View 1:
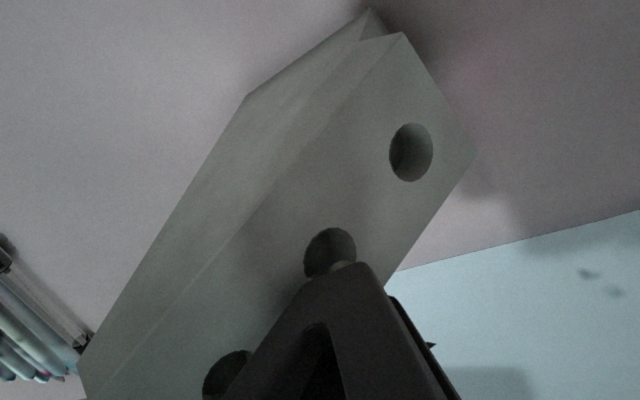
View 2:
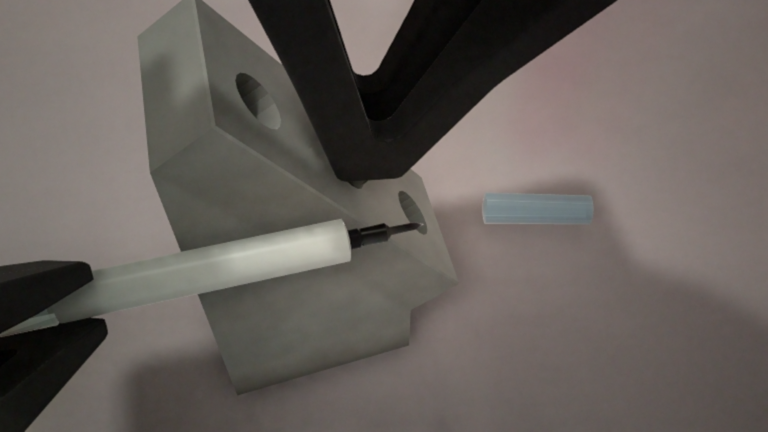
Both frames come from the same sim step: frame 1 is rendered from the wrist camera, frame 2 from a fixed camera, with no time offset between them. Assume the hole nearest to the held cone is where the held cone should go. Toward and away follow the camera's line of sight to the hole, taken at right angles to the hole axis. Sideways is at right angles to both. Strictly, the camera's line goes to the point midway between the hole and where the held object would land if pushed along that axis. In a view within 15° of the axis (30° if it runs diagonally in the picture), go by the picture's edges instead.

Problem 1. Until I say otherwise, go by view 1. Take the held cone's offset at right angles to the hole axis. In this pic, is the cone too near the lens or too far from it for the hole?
Too far

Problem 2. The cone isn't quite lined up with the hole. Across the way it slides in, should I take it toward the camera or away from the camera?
toward

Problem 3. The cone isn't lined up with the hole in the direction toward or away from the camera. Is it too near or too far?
Too far

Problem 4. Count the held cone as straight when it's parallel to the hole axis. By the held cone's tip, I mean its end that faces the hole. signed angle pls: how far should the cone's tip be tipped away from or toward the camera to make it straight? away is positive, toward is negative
-3°

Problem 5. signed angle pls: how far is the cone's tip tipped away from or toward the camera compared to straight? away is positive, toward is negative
+3°

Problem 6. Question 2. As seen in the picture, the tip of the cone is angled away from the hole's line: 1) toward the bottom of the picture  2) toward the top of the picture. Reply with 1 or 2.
2

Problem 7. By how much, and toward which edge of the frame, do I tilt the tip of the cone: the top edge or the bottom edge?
10° toward the bottom edge

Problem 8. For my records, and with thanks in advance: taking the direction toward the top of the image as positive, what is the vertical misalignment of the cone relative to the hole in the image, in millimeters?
-2.8 mm
